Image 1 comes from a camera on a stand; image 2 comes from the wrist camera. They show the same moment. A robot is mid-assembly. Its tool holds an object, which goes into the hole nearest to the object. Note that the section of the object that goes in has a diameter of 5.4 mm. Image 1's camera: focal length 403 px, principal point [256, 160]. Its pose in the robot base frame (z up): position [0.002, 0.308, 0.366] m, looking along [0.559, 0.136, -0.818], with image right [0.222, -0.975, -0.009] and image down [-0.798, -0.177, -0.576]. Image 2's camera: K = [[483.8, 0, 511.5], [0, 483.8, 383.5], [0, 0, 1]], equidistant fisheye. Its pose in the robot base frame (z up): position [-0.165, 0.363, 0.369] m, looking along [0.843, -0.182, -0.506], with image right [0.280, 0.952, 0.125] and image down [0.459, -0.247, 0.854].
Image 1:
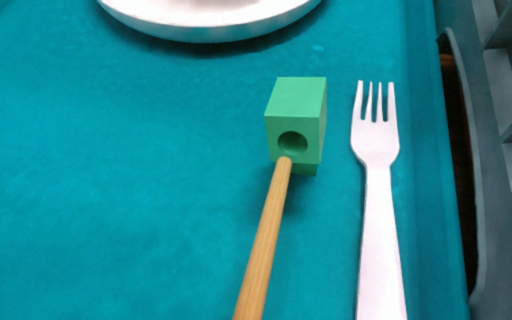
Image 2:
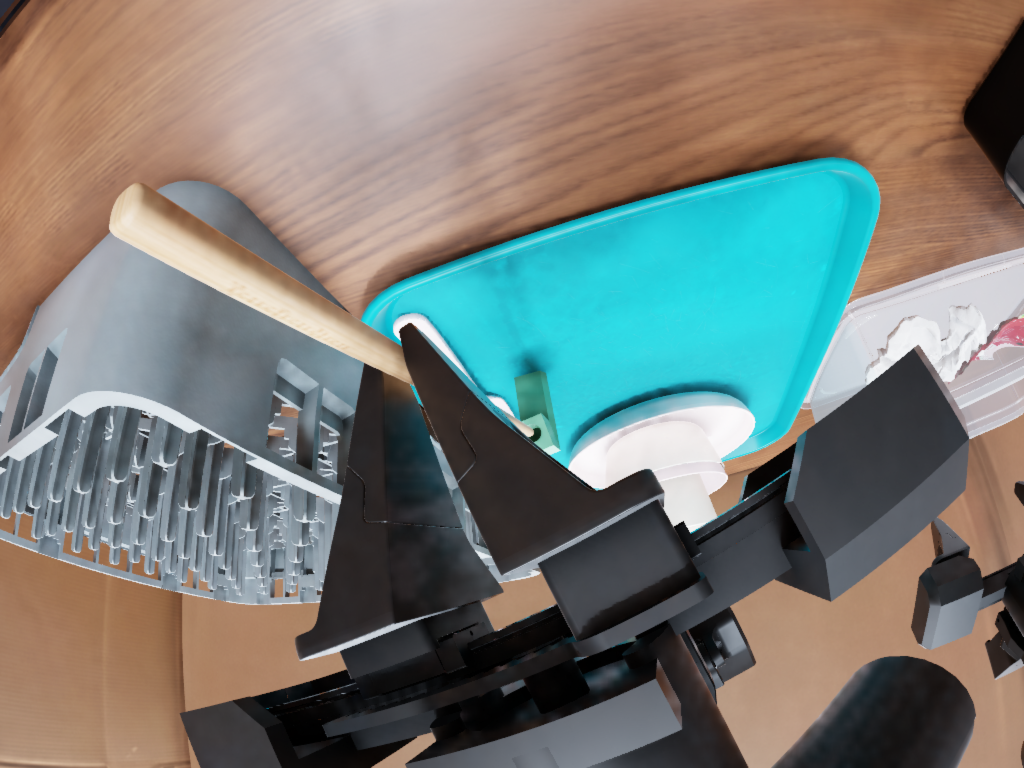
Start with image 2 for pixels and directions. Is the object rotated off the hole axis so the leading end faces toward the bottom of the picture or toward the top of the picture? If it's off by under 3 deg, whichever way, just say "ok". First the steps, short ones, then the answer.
Leading end at [529, 432]
50 mm back along its center line: [506, 420]
If it were straight, that would be at [507, 416]
The difference has a component of 3.9 px toward the bottom of the picture
At about 2.13 px/mm, that's 3.9 / 2.13 = 1.8 mm
Its back end leans asin(1.8 / 50) = 2° that way, so its leading end points toward the top of the picture
So: ok
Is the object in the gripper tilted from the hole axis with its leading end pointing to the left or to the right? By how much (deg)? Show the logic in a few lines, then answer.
Leading end at [529, 432]
50 mm back along its center line: [506, 420]
If it were straight, that would be at [507, 416]
The difference has a component of 0.7 px to the left
At about 2.1 px/mm, that's 0.7 / 2.1 = 0.3 mm
Its back end leans asin(0.3 / 50) = 0° that way
So: 0 deg
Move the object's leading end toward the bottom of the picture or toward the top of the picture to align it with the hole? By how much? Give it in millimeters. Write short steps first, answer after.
Leading end at [529, 432], hole at [532, 433]
Gap along the axis ≈ 11.9 mm
Pushed straight in, it lands at [534, 435]
Its miss has a component of 2.5 px toward the bottom of the picture
Scale that way ≈ 1.69 px/mm
Offset = 2.5 / 1.69 = 1.5 mm
So: 1.5 mm up
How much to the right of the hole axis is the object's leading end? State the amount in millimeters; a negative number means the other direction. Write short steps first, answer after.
Leading end at [529, 432], hole at [532, 433]
Gap along the axis ≈ 11.9 mm
Pushed straight in, it lands at [534, 435]
Its miss has a component of 2.0 px to the right
Scale that way ≈ 1.68 px/mm
Offset = 2.0 / 1.68 = 1.2 mm
So: 1.2
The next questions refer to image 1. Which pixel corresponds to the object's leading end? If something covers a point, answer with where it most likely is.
[284, 161]
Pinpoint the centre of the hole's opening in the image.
[292, 143]
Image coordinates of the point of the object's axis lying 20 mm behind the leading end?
[274, 203]
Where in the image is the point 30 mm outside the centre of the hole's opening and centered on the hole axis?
[277, 204]
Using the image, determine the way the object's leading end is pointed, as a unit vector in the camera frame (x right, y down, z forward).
[0.20, -0.62, 0.76]
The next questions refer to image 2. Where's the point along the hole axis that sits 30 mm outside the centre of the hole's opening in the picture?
[520, 424]
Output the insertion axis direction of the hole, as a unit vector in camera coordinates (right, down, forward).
[0.24, 0.24, 0.94]
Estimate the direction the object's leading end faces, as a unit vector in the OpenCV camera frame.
[0.25, 0.21, 0.95]
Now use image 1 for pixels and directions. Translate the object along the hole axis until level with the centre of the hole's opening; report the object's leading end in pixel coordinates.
[290, 139]
